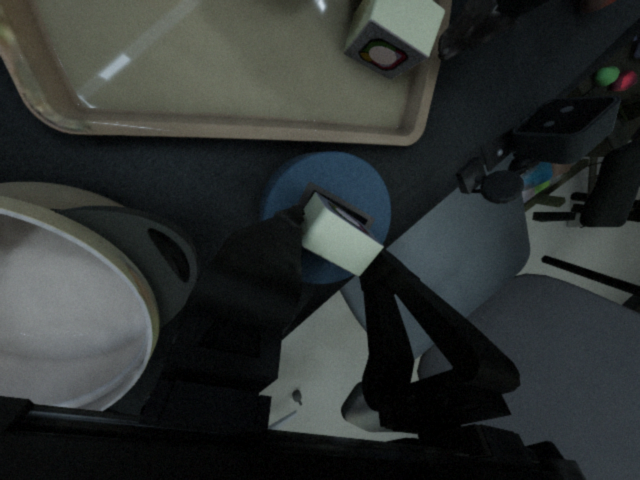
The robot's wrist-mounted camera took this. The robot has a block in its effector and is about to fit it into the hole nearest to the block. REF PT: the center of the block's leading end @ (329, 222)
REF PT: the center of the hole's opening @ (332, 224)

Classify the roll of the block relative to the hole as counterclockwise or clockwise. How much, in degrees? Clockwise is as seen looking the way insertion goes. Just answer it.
clockwise, 5°
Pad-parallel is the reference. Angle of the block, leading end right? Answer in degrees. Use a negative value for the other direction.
0
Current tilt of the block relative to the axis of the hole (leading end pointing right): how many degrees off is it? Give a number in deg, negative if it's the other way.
+9
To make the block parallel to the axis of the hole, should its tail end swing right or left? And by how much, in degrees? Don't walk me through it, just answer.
right, 9°
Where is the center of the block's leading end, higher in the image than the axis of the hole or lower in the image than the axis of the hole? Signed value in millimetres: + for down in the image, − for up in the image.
-2.8
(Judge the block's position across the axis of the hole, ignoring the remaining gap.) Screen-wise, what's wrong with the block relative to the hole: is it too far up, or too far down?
It's too far up on the screen.
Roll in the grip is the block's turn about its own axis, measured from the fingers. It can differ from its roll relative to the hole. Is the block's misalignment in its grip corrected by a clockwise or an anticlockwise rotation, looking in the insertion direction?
Anticlockwise
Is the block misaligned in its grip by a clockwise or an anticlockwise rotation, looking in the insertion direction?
Clockwise
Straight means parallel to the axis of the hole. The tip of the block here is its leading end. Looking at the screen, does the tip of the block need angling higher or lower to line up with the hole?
Lower
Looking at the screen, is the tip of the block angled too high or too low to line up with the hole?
Too high
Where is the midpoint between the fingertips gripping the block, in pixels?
(332, 229)
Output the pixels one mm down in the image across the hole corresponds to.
1.5
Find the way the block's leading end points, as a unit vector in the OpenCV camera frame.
[-0.15, -0.40, 0.90]
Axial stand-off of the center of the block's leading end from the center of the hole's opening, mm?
3.8 mm
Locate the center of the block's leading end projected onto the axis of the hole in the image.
(334, 226)
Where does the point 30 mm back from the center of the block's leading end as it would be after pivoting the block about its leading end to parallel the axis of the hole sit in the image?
(350, 237)
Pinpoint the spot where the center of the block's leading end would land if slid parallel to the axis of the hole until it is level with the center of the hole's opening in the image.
(327, 220)
